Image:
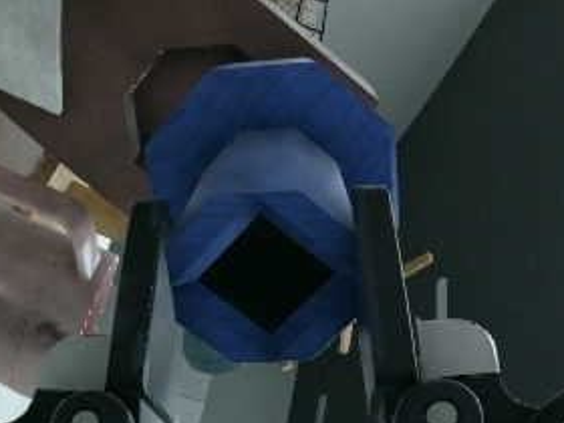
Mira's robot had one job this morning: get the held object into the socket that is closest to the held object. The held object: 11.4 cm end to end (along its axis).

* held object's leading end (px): [276, 140]
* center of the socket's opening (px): [207, 127]
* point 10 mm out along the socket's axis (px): [203, 135]
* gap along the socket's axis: 10 mm
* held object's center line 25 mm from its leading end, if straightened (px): [276, 167]
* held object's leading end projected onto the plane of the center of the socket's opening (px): [276, 131]
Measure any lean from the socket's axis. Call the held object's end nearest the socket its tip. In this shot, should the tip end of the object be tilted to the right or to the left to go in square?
It should be tilted to the left.
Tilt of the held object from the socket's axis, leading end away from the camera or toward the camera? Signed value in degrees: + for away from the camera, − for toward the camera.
7
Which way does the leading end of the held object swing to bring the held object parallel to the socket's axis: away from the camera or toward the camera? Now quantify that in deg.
7 deg toward
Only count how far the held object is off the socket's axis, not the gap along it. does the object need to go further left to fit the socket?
yes
